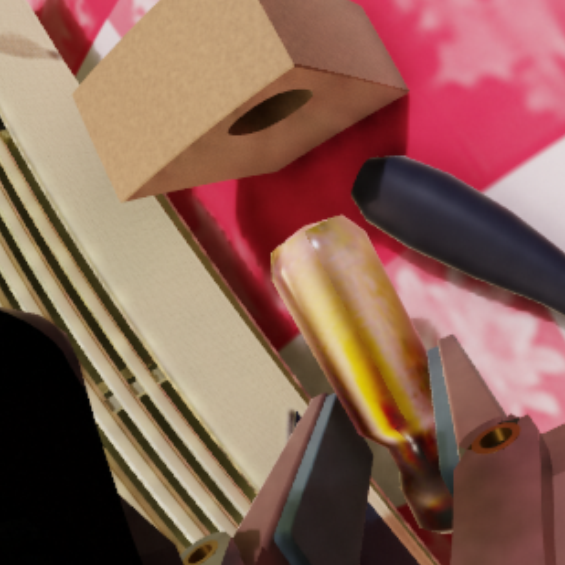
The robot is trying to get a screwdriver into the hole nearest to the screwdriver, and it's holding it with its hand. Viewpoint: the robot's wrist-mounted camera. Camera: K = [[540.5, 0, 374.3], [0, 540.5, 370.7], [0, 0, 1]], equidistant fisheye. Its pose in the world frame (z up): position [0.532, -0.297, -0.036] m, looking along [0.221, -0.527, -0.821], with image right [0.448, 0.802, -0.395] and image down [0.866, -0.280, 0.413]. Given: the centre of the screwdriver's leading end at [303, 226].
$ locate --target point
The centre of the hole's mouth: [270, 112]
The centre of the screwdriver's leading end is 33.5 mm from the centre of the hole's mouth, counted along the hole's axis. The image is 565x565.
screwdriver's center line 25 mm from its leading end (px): [354, 320]
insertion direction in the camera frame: [-0.45, -0.87, -0.22]
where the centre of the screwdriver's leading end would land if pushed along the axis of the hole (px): [240, 105]
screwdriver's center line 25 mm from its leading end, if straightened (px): [352, 321]
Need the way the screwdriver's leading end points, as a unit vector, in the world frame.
[-1.00, -0.03, 0.00]
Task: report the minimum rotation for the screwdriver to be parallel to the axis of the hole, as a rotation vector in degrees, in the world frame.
[0, 0, -1]
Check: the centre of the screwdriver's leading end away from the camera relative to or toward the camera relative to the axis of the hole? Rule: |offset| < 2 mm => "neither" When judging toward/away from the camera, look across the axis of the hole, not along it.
toward
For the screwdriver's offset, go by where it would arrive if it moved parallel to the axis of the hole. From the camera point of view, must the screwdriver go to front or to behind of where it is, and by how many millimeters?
To behind, 18 mm
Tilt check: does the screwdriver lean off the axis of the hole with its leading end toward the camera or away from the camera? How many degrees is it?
0.9° away
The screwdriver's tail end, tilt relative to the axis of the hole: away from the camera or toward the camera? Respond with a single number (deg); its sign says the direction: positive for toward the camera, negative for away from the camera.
+0.9
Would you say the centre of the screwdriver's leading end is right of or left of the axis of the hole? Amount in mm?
6 mm left
